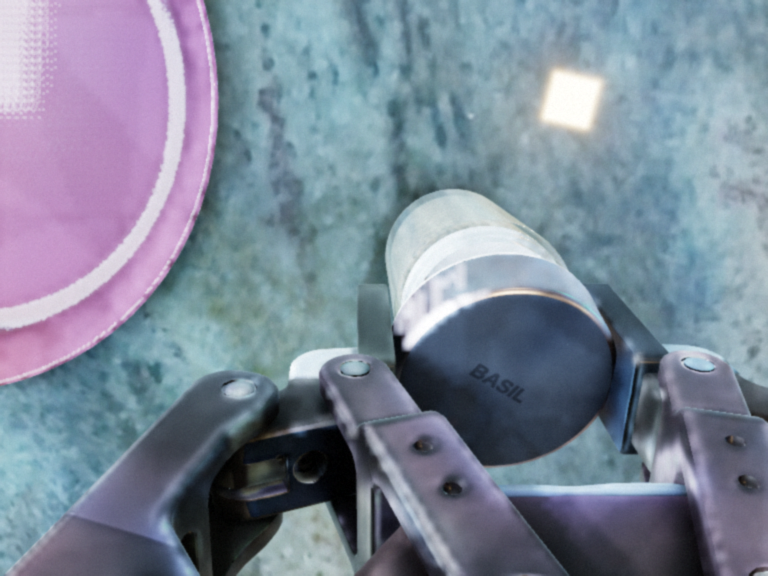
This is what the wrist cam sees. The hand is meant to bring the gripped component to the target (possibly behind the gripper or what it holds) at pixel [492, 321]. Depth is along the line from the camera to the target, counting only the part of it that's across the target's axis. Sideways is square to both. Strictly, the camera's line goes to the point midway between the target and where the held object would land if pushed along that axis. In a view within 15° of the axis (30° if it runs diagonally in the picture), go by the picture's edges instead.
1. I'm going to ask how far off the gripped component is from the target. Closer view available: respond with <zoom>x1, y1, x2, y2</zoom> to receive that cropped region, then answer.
<zoom>210, 150, 590, 530</zoom>
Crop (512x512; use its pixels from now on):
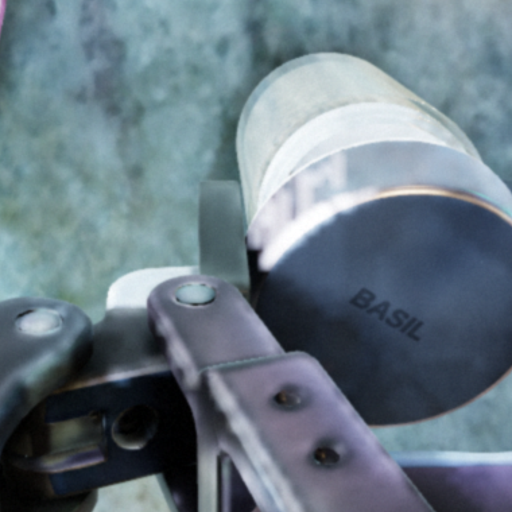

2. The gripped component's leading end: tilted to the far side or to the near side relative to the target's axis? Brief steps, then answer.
If it were straight, the gripped component would be seen about 20° from end-on
It's seen about 38° from end-on
Its rear end leans 38 - 20 = 18° to the far side, so its leading end points to the near side
Answer: Near side

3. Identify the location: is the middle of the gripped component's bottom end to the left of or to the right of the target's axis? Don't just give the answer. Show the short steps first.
Leading end at [380, 262], target at [380, 230]
Gap along the axis ≈ 14.6 mm
Pushed straight on, it lands at [366, 235]
Its miss has a component of 13.7 px left
Scale that way ≈ 5.93 px/mm
Offset = 13.7 / 5.93 = 2.3 mm
Answer: Left
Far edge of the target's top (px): [433, 328]
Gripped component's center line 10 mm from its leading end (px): [395, 301]
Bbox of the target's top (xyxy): [262, 115, 496, 340]
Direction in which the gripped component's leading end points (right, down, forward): [-0.09, -0.51, 0.85]
